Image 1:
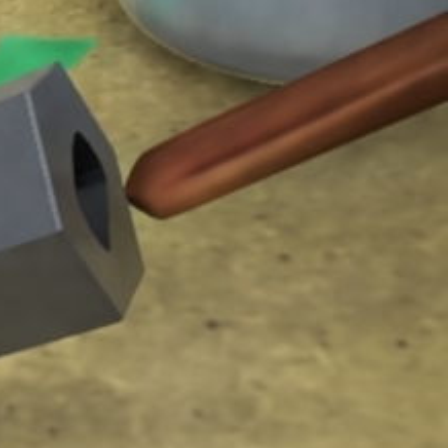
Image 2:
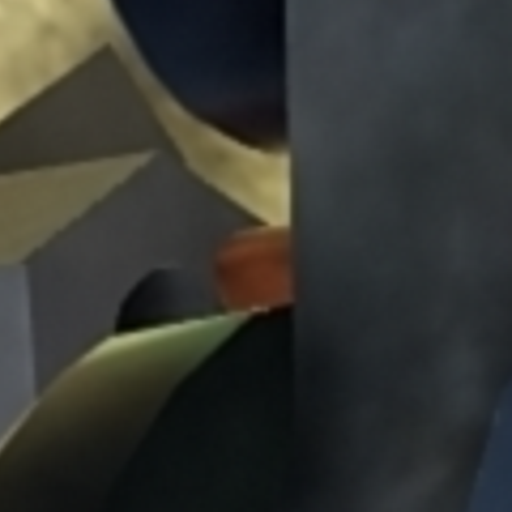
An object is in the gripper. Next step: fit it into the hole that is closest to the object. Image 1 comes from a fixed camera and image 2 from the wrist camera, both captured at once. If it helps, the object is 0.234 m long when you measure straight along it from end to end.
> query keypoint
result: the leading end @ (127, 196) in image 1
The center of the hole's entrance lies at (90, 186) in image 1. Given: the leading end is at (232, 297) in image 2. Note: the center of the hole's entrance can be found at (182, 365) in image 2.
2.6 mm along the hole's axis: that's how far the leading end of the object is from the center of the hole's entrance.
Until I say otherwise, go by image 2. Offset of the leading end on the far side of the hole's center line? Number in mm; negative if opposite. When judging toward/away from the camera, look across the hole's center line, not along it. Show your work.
Image 2: leading end at (232, 297), hole at (182, 365)
Image 1: leading end at (127, 196), hole at (90, 186)
Let g be the gap along the axis, d the offset away from image 2's camera, and s the offset downward in image 2
s ≈ -5.5 mm
In image 2 it looks 4.8 mm out along the axis: 0.64 g + 0.77 d + 0.01 s = 4.8
In image 1 it looks 4.2 mm out along the axis: 0.96 g + 0.06 d - 0.26 s = 4.2
Solving: g = 2.6 mm, d = 4.1 mm
Answer: 4.1
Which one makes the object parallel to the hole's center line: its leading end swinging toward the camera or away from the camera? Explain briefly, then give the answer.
Leading end at (232, 297)
10 mm back along its center line: (300, 289)
If it were straight, that would be at (309, 289)
The difference has a component of 8.5 px toward the camera
At about 8.69 px/mm, that's 8.5 / 8.69 = 1.0 mm
Its rear end leans asin(1.0 / 10) = 6° that way, so its leading end points away from the camera
Answer: toward
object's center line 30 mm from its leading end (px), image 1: (343, 99)
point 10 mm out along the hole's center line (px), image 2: (257, 359)
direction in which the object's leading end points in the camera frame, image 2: [-0.62, 0.05, 0.78]
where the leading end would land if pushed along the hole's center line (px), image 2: (213, 299)
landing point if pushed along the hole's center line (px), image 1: (109, 202)
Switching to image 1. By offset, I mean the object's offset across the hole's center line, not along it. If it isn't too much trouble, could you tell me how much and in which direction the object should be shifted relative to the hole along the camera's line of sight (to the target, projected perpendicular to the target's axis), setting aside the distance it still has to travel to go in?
6.4 mm toward the camera
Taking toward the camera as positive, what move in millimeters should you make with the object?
6.4 mm
